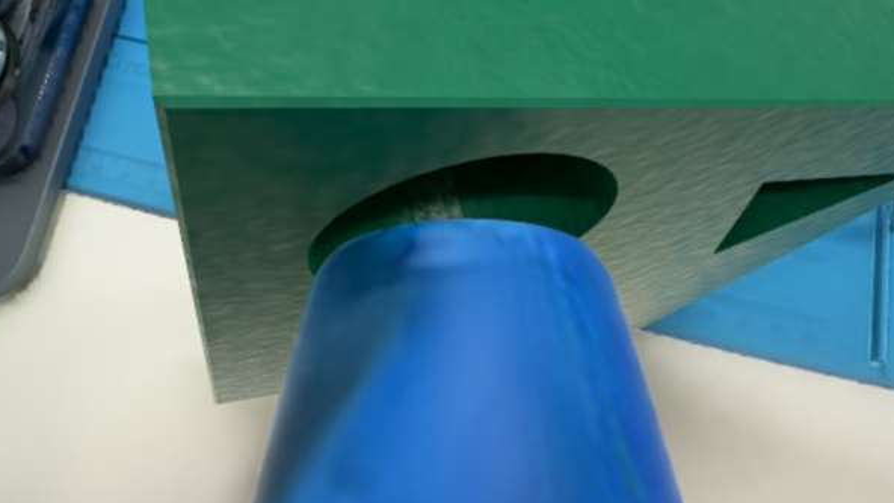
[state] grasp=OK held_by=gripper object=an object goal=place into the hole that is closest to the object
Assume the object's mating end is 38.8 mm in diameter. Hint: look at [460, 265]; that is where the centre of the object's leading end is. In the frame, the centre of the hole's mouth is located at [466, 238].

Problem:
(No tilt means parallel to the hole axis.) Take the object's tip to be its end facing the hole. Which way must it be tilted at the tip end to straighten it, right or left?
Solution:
left
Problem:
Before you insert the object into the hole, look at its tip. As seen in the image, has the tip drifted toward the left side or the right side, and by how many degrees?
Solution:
The right side, 12 degrees
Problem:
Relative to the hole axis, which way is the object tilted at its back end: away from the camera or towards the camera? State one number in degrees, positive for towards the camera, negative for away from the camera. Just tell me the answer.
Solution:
+2
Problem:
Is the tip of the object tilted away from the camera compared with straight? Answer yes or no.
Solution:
yes
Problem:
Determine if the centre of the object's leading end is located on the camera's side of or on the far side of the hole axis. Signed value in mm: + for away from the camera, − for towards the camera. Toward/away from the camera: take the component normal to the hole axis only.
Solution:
-12.0
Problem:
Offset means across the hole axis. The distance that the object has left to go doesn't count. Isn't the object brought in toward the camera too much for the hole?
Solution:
Yes
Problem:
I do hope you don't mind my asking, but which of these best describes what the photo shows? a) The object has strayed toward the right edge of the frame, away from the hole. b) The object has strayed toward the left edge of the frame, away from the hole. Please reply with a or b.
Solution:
b
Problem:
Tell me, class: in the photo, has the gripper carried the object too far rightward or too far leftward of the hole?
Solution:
It has carried it too far leftward.
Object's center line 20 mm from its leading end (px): [465, 464]
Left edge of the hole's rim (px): [315, 277]
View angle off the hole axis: 69 degrees
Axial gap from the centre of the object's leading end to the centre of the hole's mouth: 7.4 mm
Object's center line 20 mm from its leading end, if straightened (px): [510, 458]
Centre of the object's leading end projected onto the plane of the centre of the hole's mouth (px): [444, 202]
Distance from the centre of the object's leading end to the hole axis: 12.1 mm
